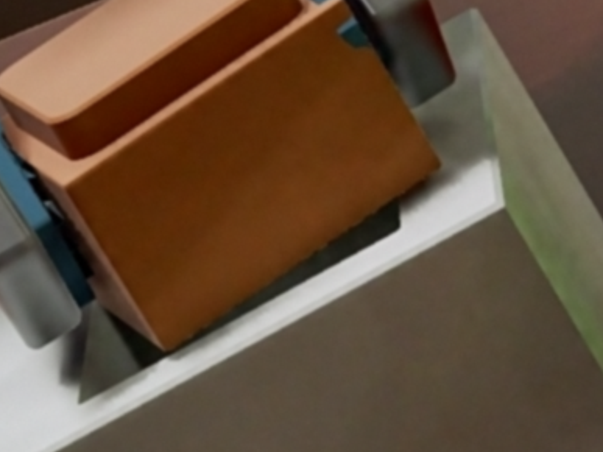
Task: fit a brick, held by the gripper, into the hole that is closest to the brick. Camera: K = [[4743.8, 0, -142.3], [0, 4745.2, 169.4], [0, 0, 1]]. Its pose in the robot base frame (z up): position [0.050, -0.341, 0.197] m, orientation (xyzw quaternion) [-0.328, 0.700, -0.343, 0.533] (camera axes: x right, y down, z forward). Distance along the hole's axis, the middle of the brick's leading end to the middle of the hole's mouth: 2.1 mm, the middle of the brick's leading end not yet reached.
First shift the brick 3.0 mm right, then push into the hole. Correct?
Not yet. That move goes the wrong way. Swing the brick's back end 4 deg away from the camera, pivoting on its lower end. Roll it 19 deg clockwise, as seen from its back end. Shift the brick 3.0 mm left. Then slide it straight in.
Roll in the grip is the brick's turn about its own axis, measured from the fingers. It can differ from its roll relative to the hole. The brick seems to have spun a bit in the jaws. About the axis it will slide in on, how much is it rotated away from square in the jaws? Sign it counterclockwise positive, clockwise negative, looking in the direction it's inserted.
5°
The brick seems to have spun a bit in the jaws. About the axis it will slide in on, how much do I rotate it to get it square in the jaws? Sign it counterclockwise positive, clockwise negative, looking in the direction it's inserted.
-5°
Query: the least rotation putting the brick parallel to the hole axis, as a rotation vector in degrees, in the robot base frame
[1, 4, 0]
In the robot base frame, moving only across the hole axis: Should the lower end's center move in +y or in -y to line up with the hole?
+y
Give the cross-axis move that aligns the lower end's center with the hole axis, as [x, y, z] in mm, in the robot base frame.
[0.7, 2.9, 0.0]
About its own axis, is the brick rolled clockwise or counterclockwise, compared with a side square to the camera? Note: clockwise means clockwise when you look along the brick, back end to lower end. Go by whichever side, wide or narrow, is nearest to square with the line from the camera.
counterclockwise
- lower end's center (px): (256, 229)
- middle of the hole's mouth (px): (240, 262)
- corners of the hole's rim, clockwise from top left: (93, 292), (394, 126), (400, 229), (77, 406)
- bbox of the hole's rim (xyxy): [77, 126, 400, 406]
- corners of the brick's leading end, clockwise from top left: (78, 289), (338, 113), (444, 165), (167, 354)
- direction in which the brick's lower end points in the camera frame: [0.52, 0.82, 0.26]
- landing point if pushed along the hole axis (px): (266, 246)
